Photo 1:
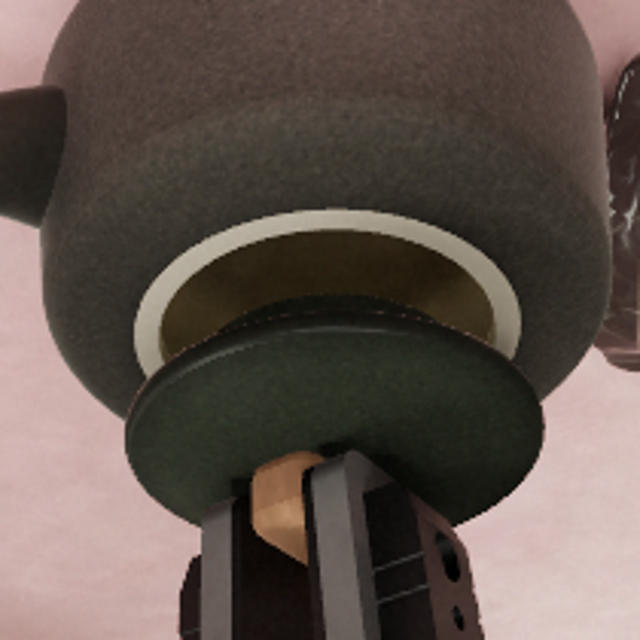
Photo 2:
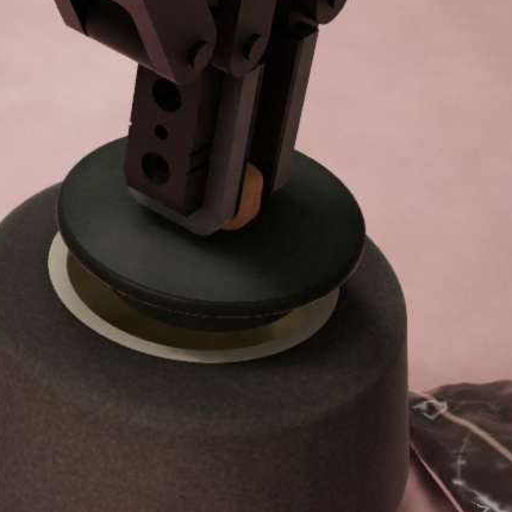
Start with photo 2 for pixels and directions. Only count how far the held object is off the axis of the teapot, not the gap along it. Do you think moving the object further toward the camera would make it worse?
Yes

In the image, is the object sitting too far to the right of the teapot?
Yes

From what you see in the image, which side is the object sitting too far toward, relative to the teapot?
The right

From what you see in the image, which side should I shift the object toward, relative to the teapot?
The left
